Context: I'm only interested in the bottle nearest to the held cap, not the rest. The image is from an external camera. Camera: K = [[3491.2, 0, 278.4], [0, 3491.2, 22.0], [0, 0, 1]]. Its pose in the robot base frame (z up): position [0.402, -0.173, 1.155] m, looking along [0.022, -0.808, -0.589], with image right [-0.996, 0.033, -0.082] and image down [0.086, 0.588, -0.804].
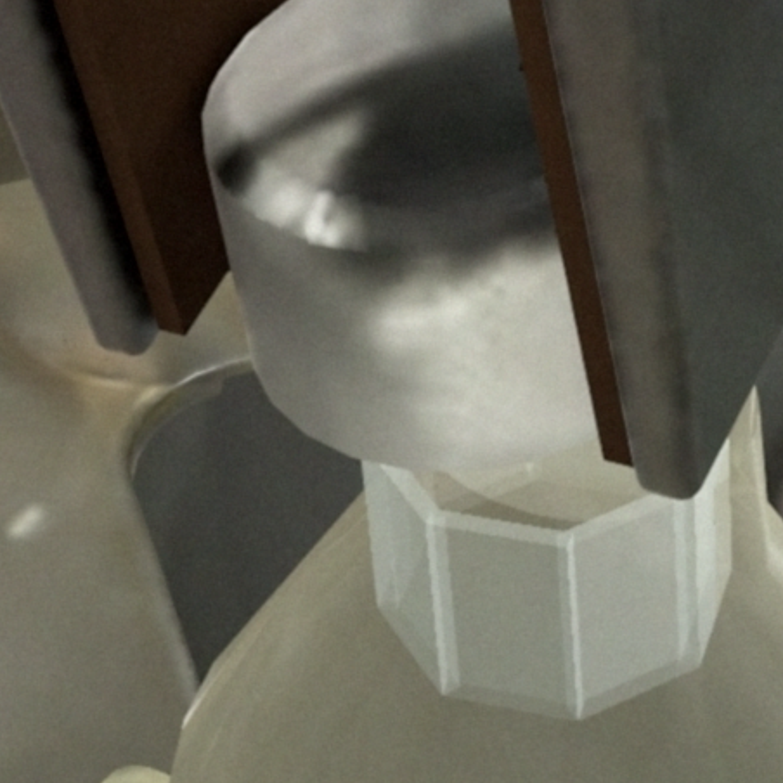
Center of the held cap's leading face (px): x=475, y=308
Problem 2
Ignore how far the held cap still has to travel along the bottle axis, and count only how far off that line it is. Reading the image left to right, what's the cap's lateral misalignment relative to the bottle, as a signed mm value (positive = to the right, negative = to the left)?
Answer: -4.1 mm
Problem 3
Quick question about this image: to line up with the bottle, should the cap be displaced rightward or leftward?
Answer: It should be displaced rightward.
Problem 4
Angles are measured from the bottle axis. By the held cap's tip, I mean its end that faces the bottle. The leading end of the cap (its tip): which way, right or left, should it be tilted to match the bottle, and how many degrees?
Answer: Left, 4°
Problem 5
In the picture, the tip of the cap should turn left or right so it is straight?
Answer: left
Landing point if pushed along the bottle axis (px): x=482, y=422
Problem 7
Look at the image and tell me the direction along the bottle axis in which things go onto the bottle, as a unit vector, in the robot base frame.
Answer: [0.00, 0.00, -1.00]
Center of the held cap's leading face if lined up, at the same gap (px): x=538, y=302
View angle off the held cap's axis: 48°
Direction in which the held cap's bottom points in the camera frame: [0.16, 0.79, 0.59]
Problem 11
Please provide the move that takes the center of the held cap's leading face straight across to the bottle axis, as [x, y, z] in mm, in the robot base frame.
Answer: [-4.2, -0.1, 0.0]
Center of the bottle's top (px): x=544, y=416
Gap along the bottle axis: 10.1 mm
